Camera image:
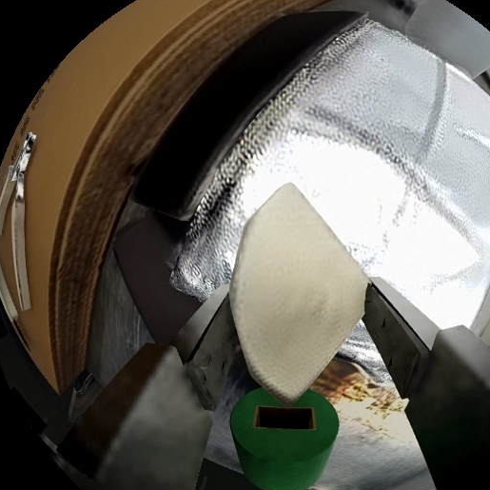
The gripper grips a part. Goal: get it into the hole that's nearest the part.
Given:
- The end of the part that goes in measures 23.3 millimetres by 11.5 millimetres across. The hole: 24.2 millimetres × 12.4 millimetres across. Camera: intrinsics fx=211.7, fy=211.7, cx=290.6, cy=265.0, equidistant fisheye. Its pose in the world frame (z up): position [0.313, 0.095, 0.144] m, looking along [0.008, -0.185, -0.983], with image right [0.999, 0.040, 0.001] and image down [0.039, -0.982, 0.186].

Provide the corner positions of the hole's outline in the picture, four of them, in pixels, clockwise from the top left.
[258, 406], [311, 408], [313, 428], [255, 426]
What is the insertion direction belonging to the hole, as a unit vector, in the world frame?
[0.00, -1.00, 0.00]
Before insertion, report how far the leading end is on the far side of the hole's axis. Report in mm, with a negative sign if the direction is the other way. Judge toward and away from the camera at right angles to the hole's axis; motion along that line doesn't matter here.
-0.2
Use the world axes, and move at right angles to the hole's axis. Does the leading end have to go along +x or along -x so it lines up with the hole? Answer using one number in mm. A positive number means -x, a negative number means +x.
-0.5
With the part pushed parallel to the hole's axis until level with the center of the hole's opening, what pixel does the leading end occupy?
[283, 418]
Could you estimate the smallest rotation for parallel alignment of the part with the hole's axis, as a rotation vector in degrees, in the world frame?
[0, 0, 0]
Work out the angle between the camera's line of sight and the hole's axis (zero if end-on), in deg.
38°
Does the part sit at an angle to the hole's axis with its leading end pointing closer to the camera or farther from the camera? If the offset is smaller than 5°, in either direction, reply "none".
none
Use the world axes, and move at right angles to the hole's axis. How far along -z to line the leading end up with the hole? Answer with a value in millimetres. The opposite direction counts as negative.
+0.2
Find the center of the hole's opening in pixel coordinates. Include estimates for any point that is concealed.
[284, 418]
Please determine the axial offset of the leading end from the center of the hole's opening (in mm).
13.4 mm
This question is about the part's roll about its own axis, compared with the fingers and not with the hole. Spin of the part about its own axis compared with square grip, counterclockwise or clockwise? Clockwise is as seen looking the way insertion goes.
Counterclockwise
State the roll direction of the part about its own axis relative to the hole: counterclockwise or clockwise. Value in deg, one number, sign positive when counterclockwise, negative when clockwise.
+18
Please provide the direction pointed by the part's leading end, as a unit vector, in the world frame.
[0.00, -1.00, 0.00]
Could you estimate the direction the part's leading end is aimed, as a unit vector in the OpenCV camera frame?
[-0.04, 0.98, 0.18]
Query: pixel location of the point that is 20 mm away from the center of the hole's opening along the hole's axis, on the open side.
[285, 387]
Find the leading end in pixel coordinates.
[284, 398]
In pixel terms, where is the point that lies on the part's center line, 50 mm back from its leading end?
[288, 278]
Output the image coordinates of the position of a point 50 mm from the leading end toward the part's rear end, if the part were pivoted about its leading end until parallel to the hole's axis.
[288, 278]
